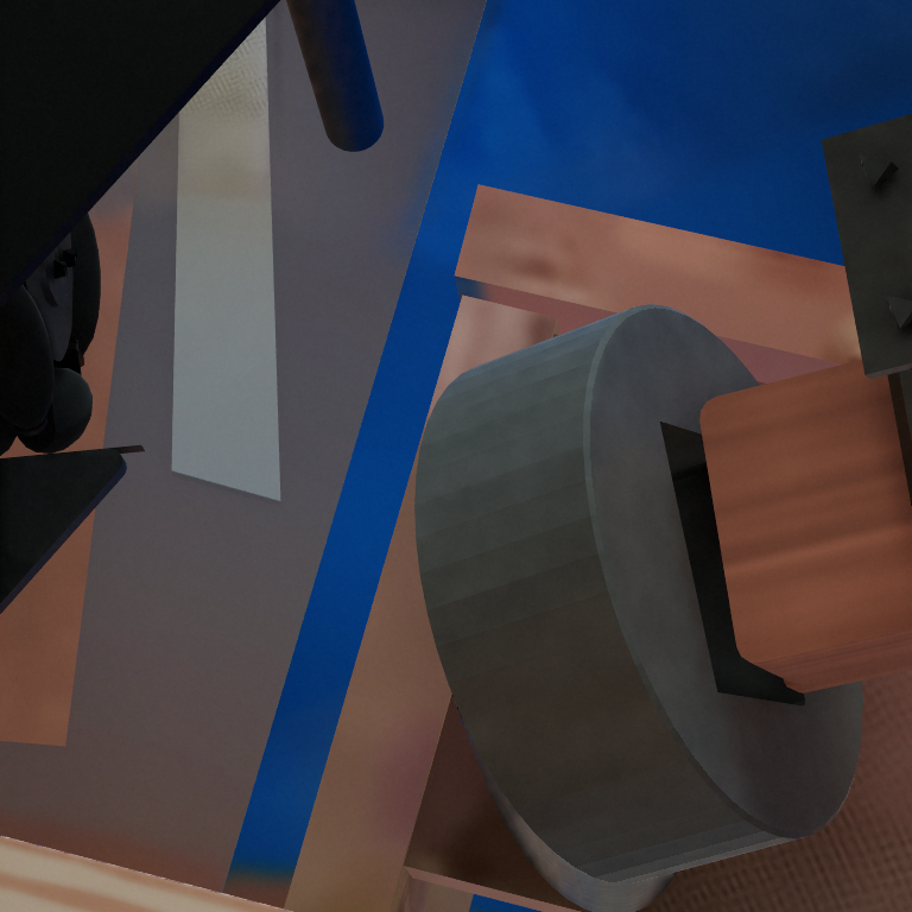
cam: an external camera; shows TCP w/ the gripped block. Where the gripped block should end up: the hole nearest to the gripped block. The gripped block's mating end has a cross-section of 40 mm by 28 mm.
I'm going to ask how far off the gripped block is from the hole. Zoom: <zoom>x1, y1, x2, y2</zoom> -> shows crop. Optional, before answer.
<zoom>422, 320, 912, 810</zoom>
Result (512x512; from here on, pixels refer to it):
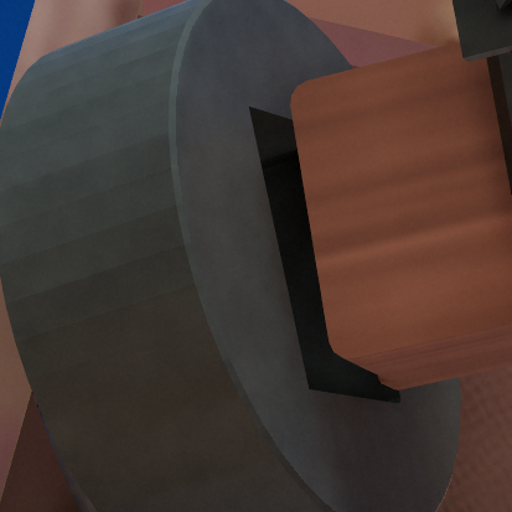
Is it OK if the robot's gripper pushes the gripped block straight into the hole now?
Not yet. Swing the gripped block's back end 4° up in the image and 8° towards the camera, pivoting on its leading end. Roll it 2° counterclockwise, as seen from its back end. Move the gripped block 1.5 mm down in the image and 4.2 mm away from the camera. Then guide it straight in.
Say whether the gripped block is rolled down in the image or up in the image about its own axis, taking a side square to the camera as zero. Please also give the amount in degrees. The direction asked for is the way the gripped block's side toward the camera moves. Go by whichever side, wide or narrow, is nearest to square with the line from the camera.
15° up
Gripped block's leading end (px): (341, 241)
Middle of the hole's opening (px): (326, 257)
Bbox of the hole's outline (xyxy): [248, 106, 402, 404]
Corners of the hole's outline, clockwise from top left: (248, 106), (342, 135), (402, 404), (309, 389)
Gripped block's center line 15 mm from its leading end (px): (442, 217)
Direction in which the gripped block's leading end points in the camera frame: [-0.91, 0.23, 0.35]
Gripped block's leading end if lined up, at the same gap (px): (356, 247)
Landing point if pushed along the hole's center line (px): (311, 251)
